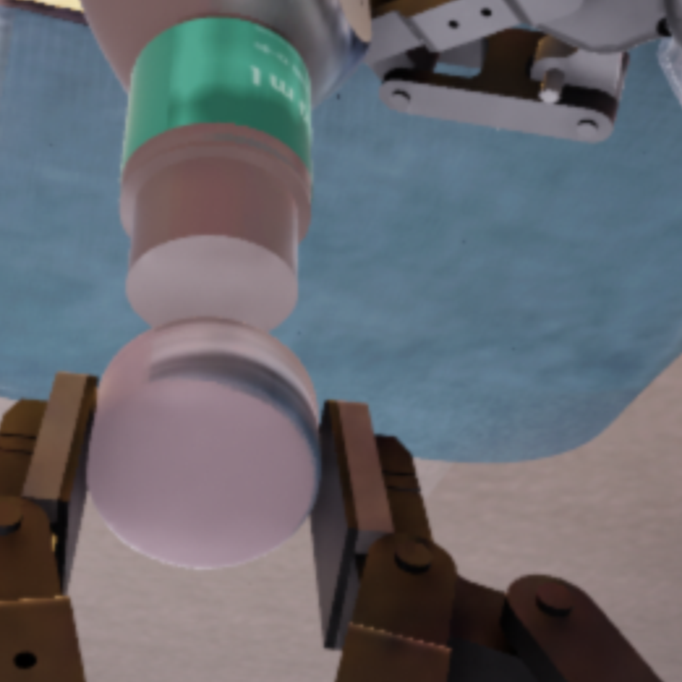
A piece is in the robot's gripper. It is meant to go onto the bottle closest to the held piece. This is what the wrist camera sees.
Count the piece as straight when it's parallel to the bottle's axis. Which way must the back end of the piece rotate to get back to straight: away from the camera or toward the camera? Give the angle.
Away from the camera, 24°

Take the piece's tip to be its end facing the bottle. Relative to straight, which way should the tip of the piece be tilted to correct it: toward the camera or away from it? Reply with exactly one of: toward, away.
toward

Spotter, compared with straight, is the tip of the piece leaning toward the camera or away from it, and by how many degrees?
Away from the camera, 24°

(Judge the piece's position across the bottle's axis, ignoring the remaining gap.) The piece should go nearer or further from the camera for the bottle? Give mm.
Nearer, 8.2 mm.
